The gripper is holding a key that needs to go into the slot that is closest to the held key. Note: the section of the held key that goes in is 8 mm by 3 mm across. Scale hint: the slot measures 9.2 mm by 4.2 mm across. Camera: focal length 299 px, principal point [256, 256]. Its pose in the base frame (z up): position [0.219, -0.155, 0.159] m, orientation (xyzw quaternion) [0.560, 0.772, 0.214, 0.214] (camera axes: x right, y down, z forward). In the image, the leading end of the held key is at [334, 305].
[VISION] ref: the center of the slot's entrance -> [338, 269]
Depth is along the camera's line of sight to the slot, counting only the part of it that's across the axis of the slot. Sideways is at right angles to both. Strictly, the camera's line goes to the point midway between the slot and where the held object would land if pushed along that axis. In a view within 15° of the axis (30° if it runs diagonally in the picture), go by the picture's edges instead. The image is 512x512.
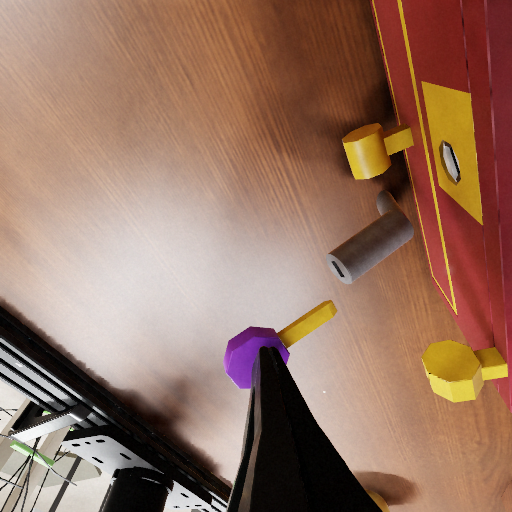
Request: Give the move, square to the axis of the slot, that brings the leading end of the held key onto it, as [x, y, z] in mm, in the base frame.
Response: [0.6, -7.9, -10.2]

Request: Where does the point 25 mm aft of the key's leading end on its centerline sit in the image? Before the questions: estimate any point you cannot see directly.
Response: [286, 337]

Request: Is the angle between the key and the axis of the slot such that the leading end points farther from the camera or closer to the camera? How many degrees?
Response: 7° closer

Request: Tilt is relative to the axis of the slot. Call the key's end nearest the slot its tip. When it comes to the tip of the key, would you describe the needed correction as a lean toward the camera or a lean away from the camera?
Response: Away

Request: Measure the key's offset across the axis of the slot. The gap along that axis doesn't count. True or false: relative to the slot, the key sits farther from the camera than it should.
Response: False

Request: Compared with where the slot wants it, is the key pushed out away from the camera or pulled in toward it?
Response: Pulled in

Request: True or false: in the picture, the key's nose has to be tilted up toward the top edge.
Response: True

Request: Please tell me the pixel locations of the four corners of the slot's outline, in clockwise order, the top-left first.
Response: [330, 261], [334, 261], [345, 277], [341, 277]

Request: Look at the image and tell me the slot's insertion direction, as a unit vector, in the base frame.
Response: [-0.56, 0.64, -0.53]

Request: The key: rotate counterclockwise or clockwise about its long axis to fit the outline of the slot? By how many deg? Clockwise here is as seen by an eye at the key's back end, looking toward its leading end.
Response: 21° counterclockwise

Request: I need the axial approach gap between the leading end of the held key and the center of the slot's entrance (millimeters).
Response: 13.7

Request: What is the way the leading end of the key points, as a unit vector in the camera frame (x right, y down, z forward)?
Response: [0.84, -0.55, 0.05]

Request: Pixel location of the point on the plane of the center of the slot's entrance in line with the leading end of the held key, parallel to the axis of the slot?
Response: [358, 287]
